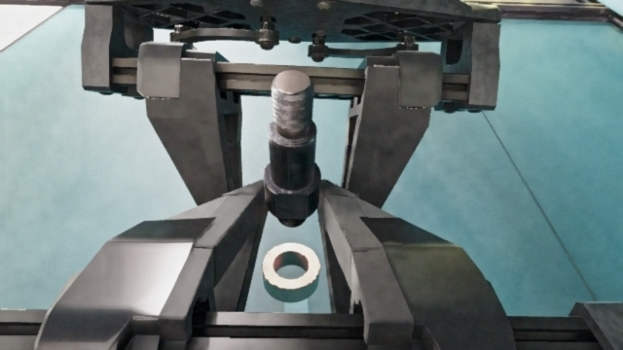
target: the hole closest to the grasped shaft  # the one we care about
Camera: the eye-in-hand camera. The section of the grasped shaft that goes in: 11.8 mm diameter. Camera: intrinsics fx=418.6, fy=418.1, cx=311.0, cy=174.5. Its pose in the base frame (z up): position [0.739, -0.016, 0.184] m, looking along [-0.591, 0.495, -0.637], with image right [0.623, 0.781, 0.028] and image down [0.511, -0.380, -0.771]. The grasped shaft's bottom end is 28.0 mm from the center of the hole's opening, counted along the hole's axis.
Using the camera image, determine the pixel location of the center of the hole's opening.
[291, 264]

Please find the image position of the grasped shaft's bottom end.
[291, 216]

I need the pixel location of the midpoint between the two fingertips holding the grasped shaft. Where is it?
[292, 191]

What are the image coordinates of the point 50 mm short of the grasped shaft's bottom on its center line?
[292, 124]

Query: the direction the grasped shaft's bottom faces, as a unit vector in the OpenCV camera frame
[-0.04, 0.63, 0.77]

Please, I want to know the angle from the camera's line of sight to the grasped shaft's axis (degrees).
33.6 degrees

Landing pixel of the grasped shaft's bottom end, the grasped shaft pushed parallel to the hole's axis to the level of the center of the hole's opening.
[291, 261]

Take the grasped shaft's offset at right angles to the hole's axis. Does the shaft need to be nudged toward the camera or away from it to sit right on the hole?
Toward it

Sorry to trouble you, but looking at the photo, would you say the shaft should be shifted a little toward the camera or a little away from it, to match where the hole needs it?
toward

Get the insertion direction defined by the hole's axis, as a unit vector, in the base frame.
[0.00, 0.00, -1.00]

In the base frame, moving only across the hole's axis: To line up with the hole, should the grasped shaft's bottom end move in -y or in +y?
-y

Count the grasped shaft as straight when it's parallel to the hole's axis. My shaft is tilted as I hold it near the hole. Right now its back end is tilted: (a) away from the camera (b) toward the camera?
b
